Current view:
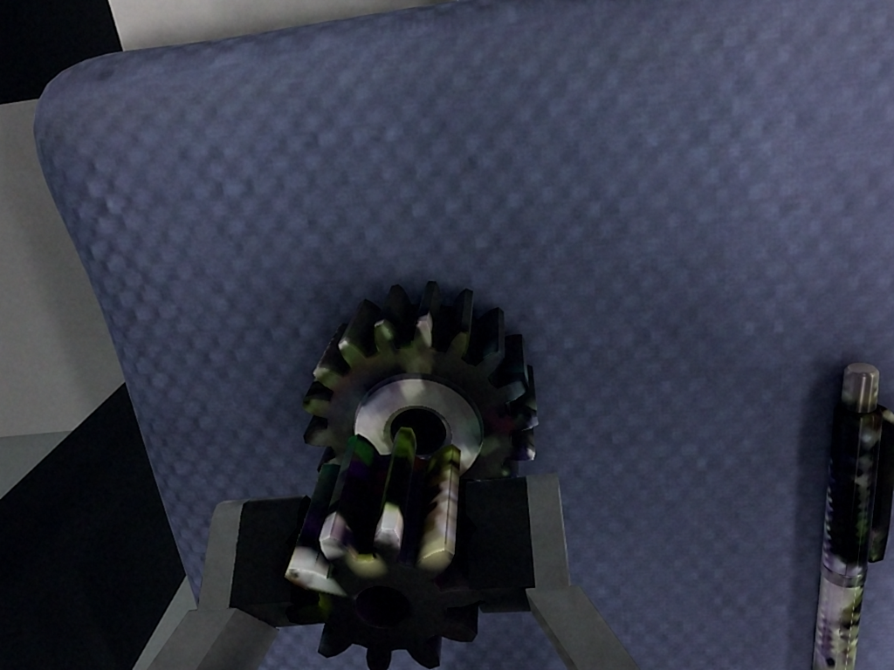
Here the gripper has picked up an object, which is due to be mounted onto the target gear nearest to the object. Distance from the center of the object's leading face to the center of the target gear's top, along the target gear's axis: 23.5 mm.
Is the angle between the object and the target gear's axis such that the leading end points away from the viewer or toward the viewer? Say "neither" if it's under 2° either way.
toward

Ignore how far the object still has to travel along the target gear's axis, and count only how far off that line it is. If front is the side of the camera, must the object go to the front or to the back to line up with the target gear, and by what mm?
To the back, 1.8 mm.
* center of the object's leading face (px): x=401, y=495
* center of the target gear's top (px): x=417, y=435
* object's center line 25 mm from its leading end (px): x=381, y=607
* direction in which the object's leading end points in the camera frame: [0.06, -0.46, 0.89]
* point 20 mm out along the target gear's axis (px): x=406, y=492
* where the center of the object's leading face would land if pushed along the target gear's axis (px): x=415, y=427
